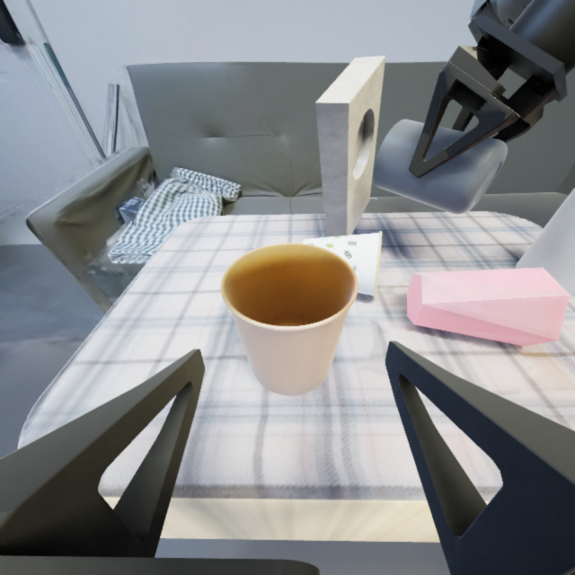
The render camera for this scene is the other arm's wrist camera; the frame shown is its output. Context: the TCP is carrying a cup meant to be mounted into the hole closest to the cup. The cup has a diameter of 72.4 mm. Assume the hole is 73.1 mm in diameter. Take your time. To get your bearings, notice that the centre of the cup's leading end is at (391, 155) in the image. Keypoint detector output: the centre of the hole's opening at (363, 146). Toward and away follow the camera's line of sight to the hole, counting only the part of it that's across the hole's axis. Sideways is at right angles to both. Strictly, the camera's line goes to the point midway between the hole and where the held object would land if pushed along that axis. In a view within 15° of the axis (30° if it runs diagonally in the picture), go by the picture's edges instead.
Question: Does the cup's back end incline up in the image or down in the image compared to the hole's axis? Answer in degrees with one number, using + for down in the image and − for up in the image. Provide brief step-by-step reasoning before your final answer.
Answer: Leading end at (391, 155)
50 mm back along its center line: (432, 167)
If it were straight, that would be at (438, 160)
The difference has a component of 7.8 px down in the image
At about 1.08 px/mm, that's 7.8 / 1.08 = 7.2 mm
Its back end leans asin(7.2 / 50) = 8° that way, so its leading end points up in the image
Answer: 8

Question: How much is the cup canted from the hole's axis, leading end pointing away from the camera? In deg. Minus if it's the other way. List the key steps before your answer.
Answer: If it were straight, the cup would be seen about 80° from end-on
It's seen about 65° from end-on
Its back end leans 80 - 65 = 15° toward the camera, so its leading end points away from the camera
Answer: 15

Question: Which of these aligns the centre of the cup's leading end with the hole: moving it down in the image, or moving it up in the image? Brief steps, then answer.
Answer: Leading end at (391, 155), hole at (363, 146)
Gap along the axis ≈ 33.1 mm
Pushed straight in, it lands at (364, 153)
Its miss has a component of 6.7 px down in the image
Scale that way ≈ 0.96 px/mm
Offset = 6.7 / 0.96 = 7.0 mm
Answer: up

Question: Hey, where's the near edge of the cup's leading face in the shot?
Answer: (377, 153)

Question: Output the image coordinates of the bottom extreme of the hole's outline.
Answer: (356, 179)

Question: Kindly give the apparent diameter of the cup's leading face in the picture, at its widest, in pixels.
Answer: 73 px

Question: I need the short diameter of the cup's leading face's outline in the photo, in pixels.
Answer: 26 px
